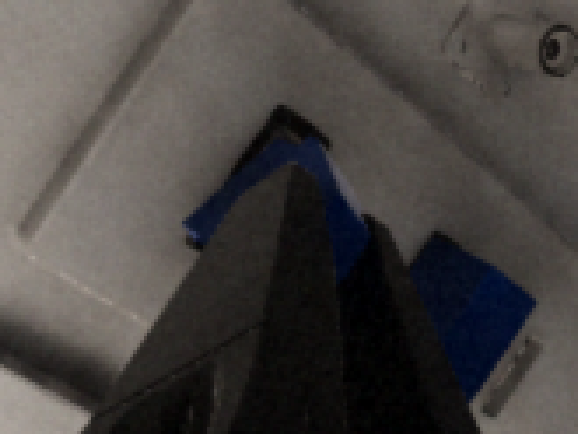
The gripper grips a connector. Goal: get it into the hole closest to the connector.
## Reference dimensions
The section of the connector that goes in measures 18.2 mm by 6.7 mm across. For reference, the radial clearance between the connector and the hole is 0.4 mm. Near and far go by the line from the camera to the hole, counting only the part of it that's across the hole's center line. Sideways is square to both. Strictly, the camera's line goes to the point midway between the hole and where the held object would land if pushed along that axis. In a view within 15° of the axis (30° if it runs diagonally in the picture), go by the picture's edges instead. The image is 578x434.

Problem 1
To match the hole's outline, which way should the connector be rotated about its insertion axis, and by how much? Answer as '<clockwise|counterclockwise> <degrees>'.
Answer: counterclockwise 16.0
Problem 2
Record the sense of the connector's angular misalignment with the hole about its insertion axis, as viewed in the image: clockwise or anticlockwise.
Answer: clockwise
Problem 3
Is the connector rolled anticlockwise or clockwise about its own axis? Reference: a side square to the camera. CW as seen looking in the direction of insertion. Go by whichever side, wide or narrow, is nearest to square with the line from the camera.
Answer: clockwise
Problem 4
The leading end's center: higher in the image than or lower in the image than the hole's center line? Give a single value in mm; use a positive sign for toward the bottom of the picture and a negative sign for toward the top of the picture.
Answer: 2
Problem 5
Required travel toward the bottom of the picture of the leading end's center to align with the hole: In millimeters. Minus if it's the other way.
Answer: -2
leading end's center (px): x=242, y=196
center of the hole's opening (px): x=261, y=190
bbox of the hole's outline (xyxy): [204, 121, 316, 258]
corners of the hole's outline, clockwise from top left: x=280, y=121, x=316, y=149, x=242, y=258, x=204, y=233
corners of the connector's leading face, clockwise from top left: x=181, y=222, x=277, y=137, x=301, y=171, x=208, y=256
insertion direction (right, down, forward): [-0.40, -0.29, 0.87]
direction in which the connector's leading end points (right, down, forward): [-0.40, -0.27, 0.87]
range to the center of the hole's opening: 15.4 cm
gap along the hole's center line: 3 mm
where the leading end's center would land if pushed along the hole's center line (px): x=235, y=192
